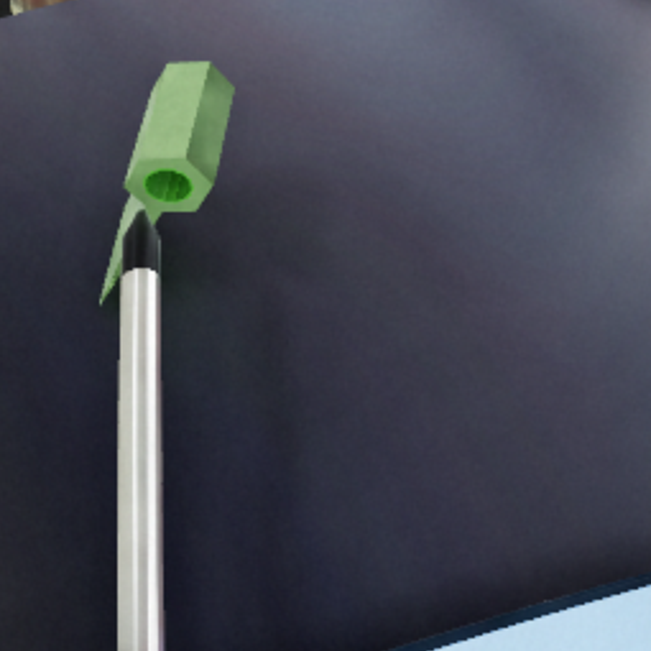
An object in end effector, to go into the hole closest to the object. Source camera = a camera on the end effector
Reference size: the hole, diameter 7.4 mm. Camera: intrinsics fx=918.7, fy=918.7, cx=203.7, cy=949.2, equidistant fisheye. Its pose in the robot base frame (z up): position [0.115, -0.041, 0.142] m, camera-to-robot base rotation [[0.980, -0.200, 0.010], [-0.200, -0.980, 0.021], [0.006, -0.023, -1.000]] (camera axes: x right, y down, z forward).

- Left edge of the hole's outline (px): (145, 181)
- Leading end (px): (141, 212)
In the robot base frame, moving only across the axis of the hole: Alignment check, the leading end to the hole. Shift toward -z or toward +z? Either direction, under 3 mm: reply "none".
none
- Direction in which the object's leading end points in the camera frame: [-0.02, -1.00, 0.01]
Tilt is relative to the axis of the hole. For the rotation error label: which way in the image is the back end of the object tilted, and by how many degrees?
Right, 8°
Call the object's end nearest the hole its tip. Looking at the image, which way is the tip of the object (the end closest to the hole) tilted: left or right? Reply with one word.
left
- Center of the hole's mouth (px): (168, 186)
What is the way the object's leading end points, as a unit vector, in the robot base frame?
[0.18, 0.98, 0.01]
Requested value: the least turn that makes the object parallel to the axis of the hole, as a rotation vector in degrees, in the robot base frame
[-1, 0, -8]
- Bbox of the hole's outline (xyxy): [145, 170, 190, 201]
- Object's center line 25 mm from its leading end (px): (140, 323)
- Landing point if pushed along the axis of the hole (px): (149, 183)
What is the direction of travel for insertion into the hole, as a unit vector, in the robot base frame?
[0.32, 0.95, 0.00]
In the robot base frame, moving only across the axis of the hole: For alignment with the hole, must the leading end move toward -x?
No
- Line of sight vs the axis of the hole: 42°
